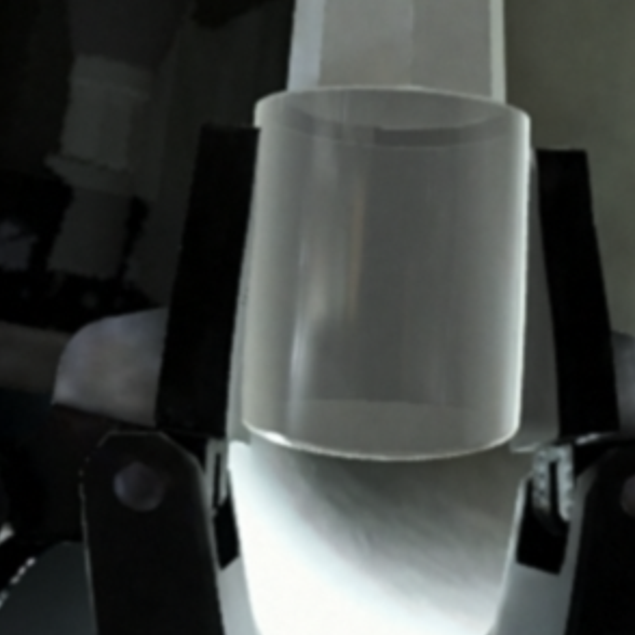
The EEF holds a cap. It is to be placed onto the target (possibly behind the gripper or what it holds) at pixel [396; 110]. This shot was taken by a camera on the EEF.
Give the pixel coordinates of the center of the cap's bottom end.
[392, 123]
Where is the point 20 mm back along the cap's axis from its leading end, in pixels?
[385, 272]
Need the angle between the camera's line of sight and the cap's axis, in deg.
77
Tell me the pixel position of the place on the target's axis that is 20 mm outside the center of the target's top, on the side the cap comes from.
[391, 254]
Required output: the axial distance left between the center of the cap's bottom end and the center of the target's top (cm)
0.23
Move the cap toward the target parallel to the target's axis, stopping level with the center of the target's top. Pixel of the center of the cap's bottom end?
[392, 106]
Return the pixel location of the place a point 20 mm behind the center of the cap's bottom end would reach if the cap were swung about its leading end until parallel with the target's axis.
[387, 272]
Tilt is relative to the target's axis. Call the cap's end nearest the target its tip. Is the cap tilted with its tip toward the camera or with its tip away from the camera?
It's tilted 2° with its tip away from the camera.
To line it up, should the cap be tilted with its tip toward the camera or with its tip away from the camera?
Tilt it 2° with its tip toward the camera.
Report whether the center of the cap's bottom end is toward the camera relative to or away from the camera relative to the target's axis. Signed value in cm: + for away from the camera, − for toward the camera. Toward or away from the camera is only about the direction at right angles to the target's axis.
-0.29
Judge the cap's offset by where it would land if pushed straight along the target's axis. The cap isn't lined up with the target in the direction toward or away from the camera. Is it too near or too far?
Too near
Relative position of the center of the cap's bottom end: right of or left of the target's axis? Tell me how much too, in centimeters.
0.05 cm left
